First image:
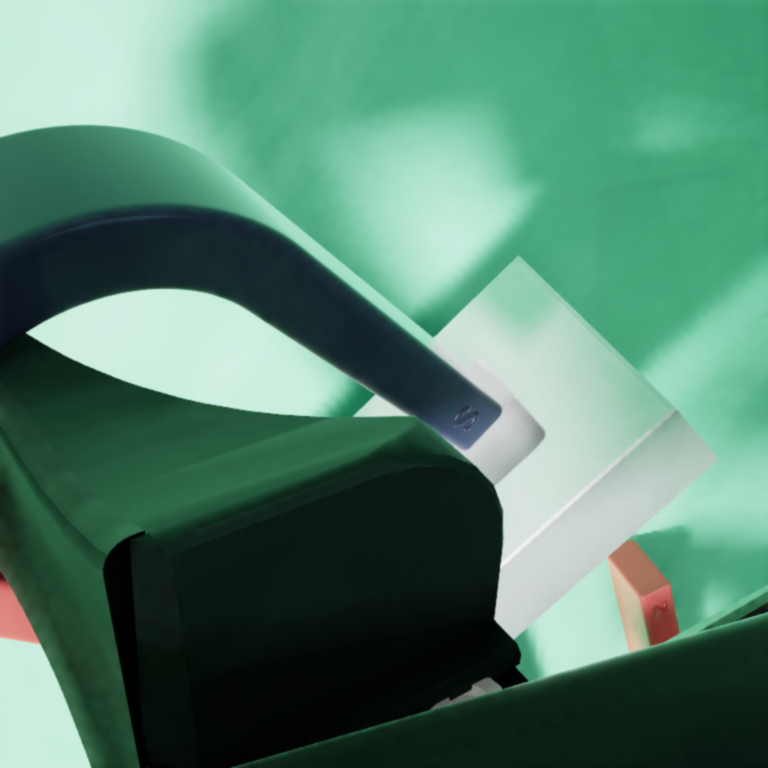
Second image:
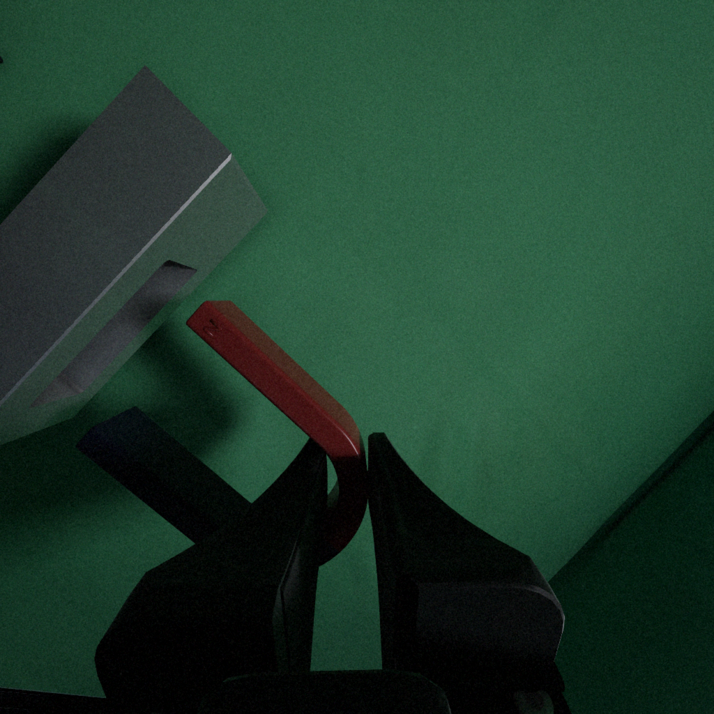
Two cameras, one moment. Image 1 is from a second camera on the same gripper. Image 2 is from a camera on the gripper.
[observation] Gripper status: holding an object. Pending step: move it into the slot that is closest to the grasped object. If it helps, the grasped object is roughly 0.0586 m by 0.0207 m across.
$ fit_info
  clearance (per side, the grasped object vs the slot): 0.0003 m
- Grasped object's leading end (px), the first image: (344, 507)
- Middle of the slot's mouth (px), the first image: (389, 509)
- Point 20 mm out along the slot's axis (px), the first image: (324, 478)
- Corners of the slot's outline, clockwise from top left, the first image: (250, 573), (479, 355), (549, 435), (298, 667)
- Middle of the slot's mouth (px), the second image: (119, 333)
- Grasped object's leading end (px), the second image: (156, 367)
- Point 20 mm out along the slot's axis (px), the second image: (169, 377)
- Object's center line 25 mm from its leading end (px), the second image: (218, 422)
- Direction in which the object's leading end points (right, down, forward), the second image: [-0.71, -0.69, -0.13]
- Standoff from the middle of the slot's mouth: 16.1 mm
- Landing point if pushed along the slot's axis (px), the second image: (114, 331)
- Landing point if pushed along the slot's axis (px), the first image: (395, 530)
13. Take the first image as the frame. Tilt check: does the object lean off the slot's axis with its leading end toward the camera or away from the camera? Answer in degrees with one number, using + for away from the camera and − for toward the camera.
0
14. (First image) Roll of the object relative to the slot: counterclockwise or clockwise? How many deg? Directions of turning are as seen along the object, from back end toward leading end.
4 deg counterclockwise
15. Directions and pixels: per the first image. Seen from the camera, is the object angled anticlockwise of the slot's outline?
Yes
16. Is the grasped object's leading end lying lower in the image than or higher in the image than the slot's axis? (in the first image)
Lower
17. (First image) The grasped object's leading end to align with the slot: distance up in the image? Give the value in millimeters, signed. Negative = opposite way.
2.8
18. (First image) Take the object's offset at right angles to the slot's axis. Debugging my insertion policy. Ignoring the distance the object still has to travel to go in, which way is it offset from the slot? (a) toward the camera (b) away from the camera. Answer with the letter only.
a
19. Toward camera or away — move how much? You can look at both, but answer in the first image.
2.9 mm away from the camera.
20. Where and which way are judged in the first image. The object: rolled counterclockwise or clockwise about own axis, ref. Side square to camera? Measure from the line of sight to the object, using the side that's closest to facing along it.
Clockwise
